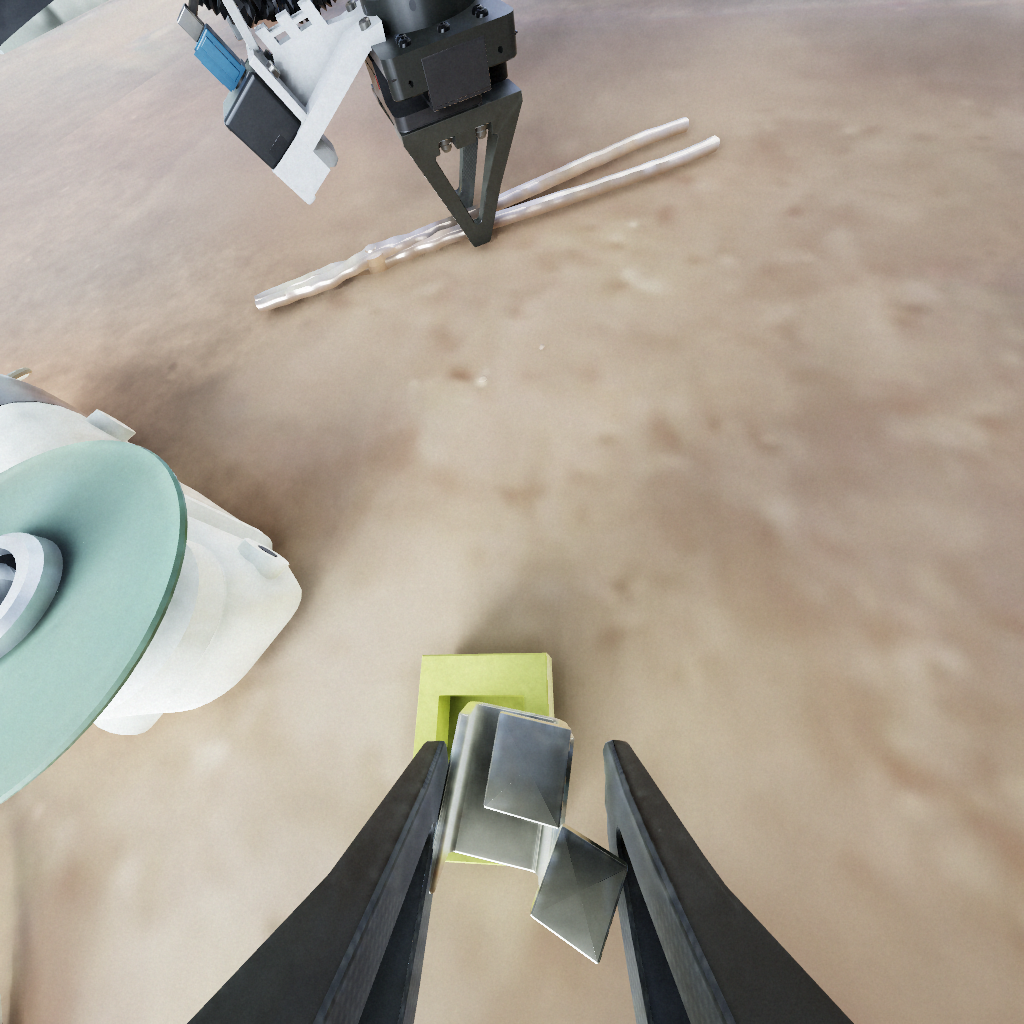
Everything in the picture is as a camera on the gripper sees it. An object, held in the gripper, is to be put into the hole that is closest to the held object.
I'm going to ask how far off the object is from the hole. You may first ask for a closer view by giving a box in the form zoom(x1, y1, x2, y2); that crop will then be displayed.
zoom(340, 680, 680, 1020)
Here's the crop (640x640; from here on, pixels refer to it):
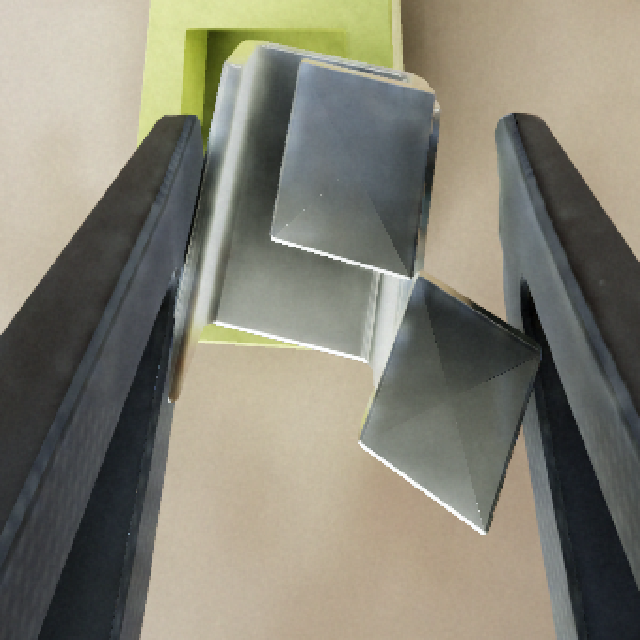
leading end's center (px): (313,186)
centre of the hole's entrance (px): (262,148)
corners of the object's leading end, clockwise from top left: (251,37), (419,73), (383,357), (197,309)
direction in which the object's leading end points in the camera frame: [0.03, 0.32, 0.95]
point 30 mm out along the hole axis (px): (202,199)
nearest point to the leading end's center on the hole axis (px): (240,166)
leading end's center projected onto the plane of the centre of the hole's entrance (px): (327,165)
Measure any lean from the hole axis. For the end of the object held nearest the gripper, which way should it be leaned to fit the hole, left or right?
left
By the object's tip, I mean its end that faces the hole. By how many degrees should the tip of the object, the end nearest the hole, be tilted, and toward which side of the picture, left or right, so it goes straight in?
7° to the right
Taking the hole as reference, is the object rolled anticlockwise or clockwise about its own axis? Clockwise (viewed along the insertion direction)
clockwise
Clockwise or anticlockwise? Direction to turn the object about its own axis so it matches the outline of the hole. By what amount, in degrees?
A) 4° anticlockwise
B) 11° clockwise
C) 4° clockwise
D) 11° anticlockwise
D
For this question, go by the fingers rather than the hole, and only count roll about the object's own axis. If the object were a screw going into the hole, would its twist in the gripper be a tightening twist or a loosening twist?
It would be a tightening twist of 10 degrees.
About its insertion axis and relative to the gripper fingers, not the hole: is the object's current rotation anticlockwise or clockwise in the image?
clockwise
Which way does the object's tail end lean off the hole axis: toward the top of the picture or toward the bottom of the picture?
down
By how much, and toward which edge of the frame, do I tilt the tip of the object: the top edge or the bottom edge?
6° toward the bottom edge
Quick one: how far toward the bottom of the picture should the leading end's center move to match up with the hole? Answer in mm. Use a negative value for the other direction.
-2.0
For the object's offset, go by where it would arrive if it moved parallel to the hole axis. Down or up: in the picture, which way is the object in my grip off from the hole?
down
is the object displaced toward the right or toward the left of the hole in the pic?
toward the right
